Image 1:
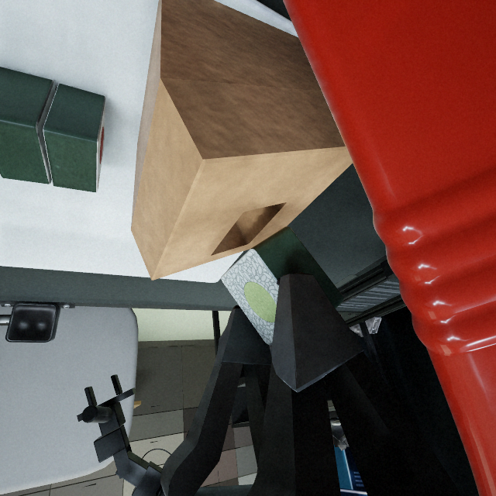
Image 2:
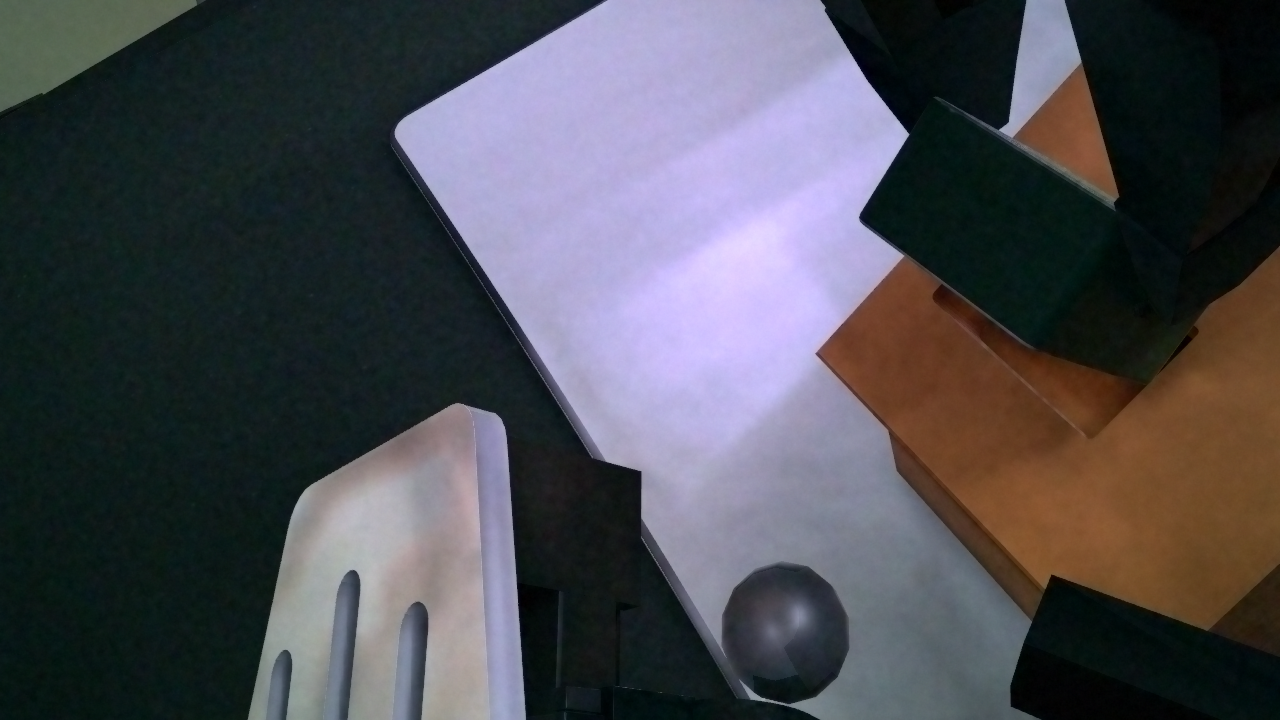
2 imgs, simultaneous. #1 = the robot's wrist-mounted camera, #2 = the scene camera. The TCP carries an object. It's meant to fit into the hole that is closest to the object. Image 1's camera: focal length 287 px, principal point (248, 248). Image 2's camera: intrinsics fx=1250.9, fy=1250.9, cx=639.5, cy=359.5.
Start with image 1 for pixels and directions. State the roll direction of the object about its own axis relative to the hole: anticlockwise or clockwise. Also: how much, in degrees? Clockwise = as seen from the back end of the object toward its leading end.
Anticlockwise, 3.7 degrees
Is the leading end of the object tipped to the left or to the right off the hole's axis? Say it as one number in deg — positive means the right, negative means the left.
-8.2
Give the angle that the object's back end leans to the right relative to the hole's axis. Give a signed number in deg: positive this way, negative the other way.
8.2
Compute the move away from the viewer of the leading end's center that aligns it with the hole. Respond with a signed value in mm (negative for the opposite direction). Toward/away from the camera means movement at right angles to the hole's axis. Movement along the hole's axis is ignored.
11.3
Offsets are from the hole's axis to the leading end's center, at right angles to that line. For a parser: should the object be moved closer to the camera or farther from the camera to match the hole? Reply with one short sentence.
It should be moved farther from the camera.
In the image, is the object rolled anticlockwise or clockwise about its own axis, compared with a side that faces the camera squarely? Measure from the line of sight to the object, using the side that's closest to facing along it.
Clockwise
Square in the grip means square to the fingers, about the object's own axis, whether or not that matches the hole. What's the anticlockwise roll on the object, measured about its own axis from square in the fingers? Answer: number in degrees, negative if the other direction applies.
3.6
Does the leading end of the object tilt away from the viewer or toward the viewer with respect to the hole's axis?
Toward
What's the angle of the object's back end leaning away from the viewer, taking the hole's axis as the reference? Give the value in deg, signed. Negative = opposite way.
8.7
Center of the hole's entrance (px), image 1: (246, 230)
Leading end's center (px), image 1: (251, 252)
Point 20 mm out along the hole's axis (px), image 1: (266, 267)
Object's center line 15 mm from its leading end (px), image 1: (272, 281)
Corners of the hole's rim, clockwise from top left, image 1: (243, 212), (287, 201), (248, 243), (210, 255)
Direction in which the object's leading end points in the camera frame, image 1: [-0.58, -0.81, 0.10]
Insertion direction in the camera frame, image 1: [-0.45, -0.86, 0.24]
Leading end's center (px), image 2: (1101, 270)
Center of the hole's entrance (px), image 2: (1055, 312)
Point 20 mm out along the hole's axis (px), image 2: (1012, 270)
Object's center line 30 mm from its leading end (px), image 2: (998, 224)
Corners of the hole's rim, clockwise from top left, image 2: (1025, 193), (1202, 329), (1089, 443), (928, 297)
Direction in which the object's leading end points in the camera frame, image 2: [0.73, 0.17, 0.67]
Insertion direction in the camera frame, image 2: [0.59, 0.30, 0.75]
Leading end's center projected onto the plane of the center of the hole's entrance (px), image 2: (1126, 299)
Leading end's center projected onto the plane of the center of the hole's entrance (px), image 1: (237, 226)
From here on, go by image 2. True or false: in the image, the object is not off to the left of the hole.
True
